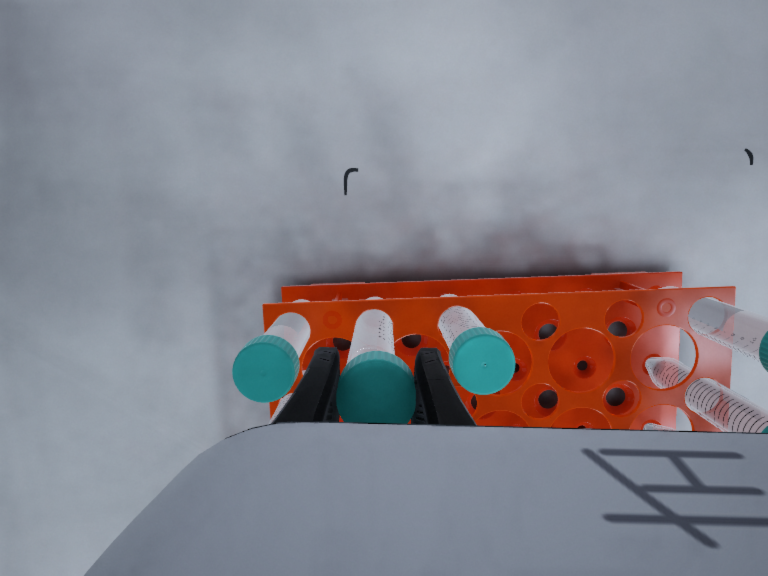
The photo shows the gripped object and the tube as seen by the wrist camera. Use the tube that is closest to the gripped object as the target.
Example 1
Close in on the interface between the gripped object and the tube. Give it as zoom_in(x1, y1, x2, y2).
zoom_in(290, 270, 480, 460)
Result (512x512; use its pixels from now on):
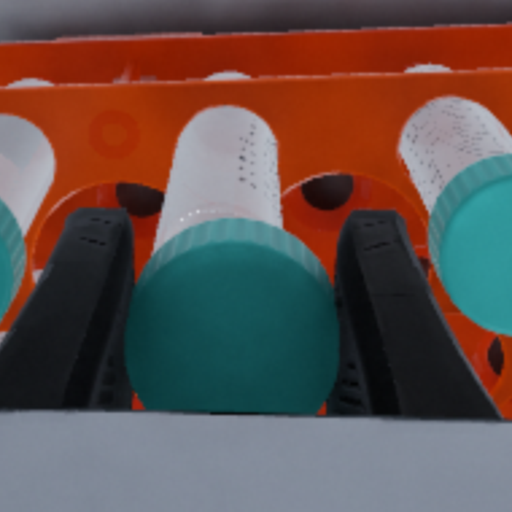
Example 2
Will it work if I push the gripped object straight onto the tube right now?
Not yet. Swing the gripped object's rear end 3° further from the camera, pivoting on its leading end. Shift the gripped object 2.1 mm to the left and 4.8 mm further from the camera. Then push it straight on.
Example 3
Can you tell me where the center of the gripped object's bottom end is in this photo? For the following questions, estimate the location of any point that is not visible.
(233, 319)
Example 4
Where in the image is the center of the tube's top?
(217, 268)
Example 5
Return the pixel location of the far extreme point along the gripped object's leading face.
(228, 421)
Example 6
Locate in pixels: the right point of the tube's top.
(285, 271)
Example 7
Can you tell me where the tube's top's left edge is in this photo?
(150, 264)
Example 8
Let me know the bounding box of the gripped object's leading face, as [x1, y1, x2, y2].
[128, 216, 339, 422]
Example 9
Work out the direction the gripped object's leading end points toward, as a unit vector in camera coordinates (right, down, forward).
[0.00, -0.10, 1.00]
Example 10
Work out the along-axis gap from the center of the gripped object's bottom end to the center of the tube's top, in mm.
33.5
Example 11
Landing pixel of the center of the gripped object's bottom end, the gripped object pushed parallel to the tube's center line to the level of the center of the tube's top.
(236, 231)
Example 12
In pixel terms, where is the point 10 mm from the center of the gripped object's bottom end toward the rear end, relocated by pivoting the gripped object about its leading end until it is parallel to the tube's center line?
(232, 353)
